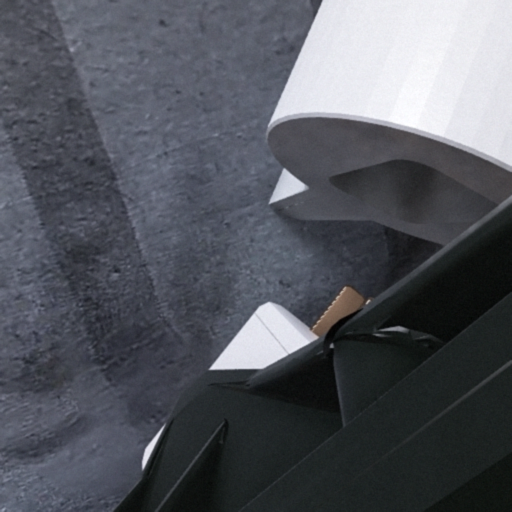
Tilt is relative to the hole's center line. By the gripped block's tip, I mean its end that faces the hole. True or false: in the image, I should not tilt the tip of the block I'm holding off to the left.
False
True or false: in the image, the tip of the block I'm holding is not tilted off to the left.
True
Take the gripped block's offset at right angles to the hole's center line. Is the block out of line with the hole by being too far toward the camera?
Yes
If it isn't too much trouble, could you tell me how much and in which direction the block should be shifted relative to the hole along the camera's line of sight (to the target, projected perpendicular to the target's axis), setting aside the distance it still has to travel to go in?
6 mm away from the camera
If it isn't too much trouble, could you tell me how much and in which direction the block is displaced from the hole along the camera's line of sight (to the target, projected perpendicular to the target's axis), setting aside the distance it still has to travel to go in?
6 mm toward the camera
